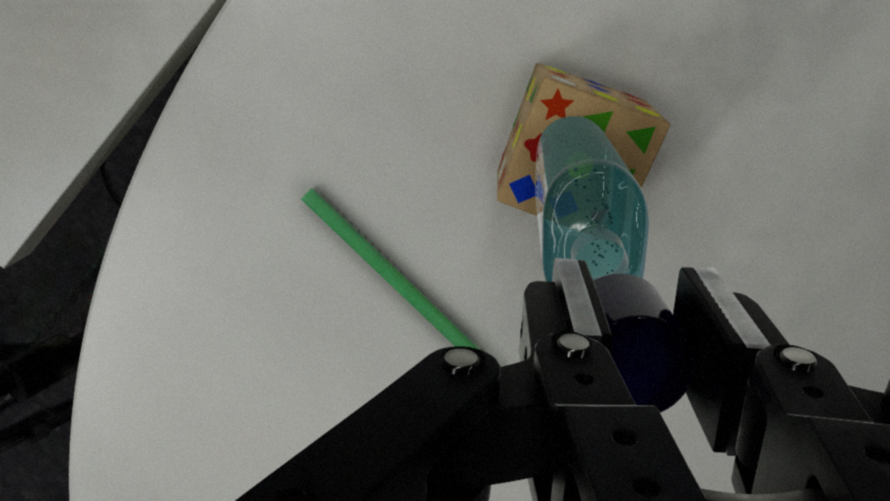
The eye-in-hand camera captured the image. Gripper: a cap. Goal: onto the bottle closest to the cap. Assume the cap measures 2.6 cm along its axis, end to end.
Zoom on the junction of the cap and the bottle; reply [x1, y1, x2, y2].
[470, 140, 750, 420]
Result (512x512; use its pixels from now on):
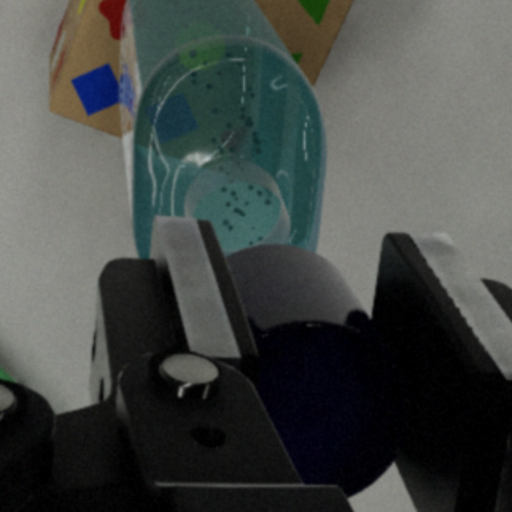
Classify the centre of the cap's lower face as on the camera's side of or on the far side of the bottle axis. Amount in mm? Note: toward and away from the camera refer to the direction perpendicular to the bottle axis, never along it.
0 mm
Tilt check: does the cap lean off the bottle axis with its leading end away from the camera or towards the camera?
Away
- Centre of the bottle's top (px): (235, 206)
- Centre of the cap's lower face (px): (270, 324)
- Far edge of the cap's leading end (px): (293, 400)
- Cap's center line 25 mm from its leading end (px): (303, 413)
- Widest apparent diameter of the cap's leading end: 178 px
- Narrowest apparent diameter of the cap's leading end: 159 px
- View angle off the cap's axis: 24 degrees
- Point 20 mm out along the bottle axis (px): (249, 254)
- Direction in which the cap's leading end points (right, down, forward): [0.08, -0.31, 0.95]
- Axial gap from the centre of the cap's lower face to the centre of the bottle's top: 43 mm
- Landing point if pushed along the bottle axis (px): (234, 207)
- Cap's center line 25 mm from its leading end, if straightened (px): (299, 421)
